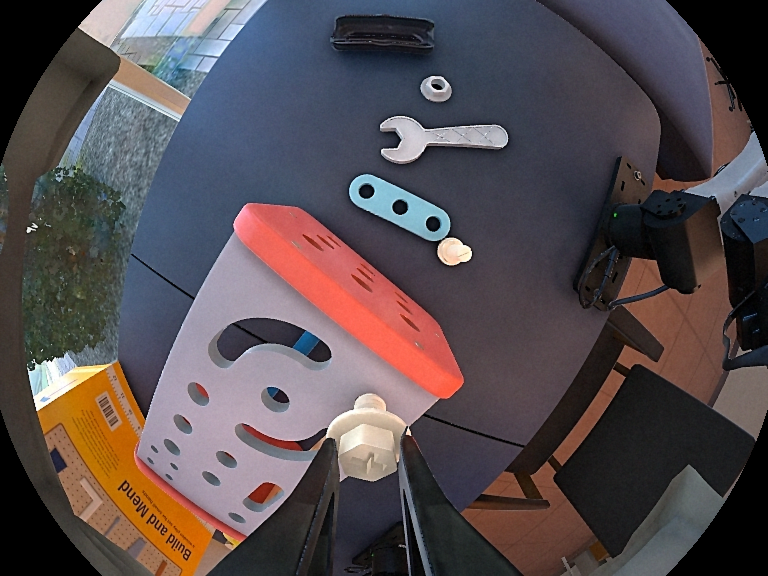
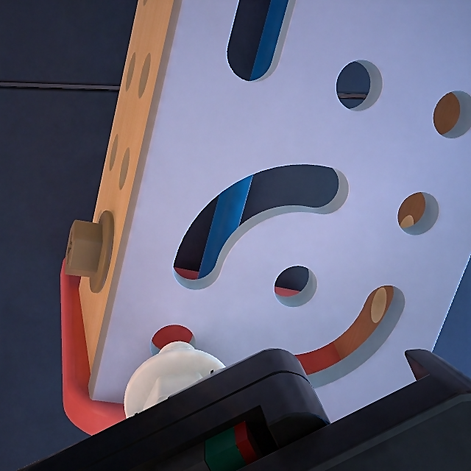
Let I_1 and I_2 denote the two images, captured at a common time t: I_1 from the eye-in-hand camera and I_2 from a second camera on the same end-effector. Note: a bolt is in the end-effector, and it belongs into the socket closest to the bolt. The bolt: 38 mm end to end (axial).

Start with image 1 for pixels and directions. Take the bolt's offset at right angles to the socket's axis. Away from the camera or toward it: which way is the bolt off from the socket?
toward
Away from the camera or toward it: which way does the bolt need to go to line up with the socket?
away
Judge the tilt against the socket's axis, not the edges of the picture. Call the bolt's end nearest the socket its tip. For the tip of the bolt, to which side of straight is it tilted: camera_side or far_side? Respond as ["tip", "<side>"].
["tip", "camera_side"]
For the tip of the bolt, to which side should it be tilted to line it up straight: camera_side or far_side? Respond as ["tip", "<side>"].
["tip", "far_side"]
